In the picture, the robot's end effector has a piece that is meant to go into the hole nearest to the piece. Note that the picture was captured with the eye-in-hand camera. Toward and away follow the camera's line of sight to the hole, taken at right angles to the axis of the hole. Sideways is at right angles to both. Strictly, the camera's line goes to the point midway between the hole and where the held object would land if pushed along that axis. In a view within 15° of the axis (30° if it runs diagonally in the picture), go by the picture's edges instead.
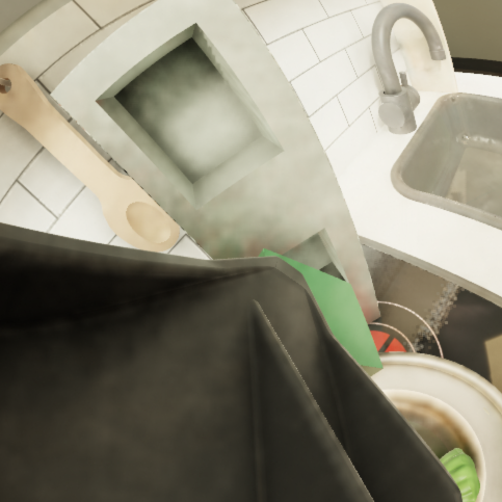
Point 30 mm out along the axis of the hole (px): x=340, y=339
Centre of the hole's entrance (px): x=309, y=282

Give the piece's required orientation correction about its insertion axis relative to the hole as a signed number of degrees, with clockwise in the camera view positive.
31°

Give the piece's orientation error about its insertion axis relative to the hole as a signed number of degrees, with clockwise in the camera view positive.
-31°

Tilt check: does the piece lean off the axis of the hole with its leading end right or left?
Right
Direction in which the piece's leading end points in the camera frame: [-0.03, -0.69, 0.73]
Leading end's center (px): x=291, y=291
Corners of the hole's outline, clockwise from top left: x=252, y=273, x=324, y=227, x=351, y=289, x=296, y=322

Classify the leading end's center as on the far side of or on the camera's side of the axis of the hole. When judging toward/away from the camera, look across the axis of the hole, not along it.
Camera's side
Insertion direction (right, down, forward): [-0.20, -0.65, 0.73]
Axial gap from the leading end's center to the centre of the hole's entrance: 8.3 mm
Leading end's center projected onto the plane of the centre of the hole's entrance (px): x=284, y=277
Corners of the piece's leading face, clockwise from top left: x=263, y=247, x=350, y=283, x=310, y=323, x=228, y=299
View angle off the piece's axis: 48°
